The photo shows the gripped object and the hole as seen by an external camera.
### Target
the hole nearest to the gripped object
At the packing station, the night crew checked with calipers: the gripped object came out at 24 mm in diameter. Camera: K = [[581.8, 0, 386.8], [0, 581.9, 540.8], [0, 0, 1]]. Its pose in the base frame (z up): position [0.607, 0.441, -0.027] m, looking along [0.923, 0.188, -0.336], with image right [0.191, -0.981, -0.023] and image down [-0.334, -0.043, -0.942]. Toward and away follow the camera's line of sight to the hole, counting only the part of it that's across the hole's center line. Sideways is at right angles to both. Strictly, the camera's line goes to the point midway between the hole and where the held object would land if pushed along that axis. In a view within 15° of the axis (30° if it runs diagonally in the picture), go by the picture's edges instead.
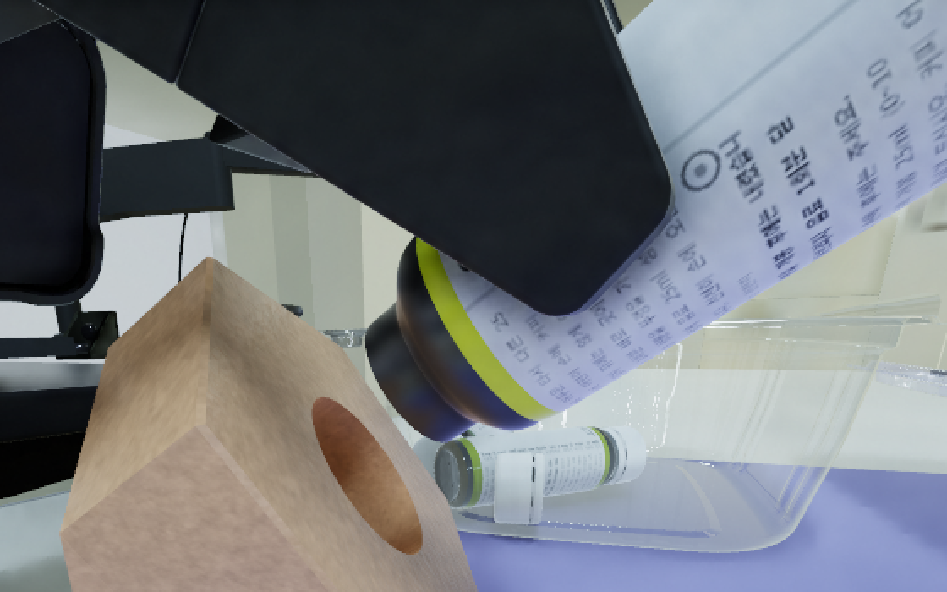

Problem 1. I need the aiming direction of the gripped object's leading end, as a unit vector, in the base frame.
[0.27, 0.79, -0.55]
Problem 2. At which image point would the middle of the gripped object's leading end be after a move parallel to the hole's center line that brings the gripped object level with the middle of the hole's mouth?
x=326, y=442
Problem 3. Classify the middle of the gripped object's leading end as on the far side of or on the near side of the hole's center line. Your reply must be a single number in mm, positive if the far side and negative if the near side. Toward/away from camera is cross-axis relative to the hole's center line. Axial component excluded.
-7.9
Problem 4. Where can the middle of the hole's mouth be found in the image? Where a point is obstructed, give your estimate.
x=371, y=475
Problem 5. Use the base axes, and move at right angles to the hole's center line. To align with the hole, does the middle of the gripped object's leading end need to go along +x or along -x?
+x
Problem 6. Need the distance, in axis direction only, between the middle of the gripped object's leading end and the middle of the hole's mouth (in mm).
13.3
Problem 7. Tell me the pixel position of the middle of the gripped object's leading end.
x=414, y=381
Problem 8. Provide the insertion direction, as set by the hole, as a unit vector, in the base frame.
[0.00, 0.83, -0.55]
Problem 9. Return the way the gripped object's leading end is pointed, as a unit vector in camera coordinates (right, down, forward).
[-0.71, 0.40, 0.58]
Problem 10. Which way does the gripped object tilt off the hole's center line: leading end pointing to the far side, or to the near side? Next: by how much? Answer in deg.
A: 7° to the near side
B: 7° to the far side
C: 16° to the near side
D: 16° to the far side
D
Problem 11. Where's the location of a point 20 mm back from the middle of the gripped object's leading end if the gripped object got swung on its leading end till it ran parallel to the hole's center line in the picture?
x=570, y=271
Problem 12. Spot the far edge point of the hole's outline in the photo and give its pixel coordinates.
x=389, y=458
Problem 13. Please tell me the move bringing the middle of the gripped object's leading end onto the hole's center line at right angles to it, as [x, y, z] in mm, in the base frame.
[7.7, -3.8, -5.8]
